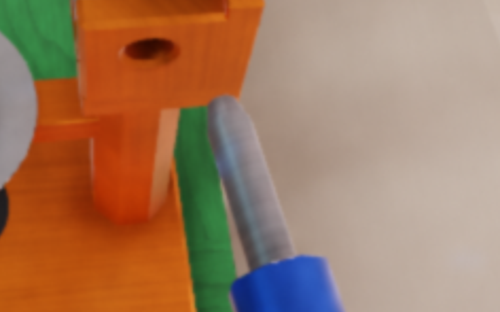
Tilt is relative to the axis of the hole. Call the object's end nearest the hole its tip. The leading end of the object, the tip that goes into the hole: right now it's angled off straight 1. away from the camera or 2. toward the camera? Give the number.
1
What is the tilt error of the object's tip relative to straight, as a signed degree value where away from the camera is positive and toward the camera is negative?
+2°
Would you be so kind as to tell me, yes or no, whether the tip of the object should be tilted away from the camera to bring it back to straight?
No
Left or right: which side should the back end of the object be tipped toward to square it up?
Left
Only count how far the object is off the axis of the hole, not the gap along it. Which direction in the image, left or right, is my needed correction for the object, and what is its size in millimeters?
Left, 8.2 mm
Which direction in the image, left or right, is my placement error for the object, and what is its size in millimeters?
Right, 8.2 mm
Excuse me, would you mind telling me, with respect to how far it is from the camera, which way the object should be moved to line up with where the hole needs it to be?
Nearer the camera
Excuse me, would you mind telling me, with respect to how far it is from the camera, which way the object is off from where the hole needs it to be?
Too far from the camera
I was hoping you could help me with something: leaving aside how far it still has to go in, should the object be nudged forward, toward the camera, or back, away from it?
forward
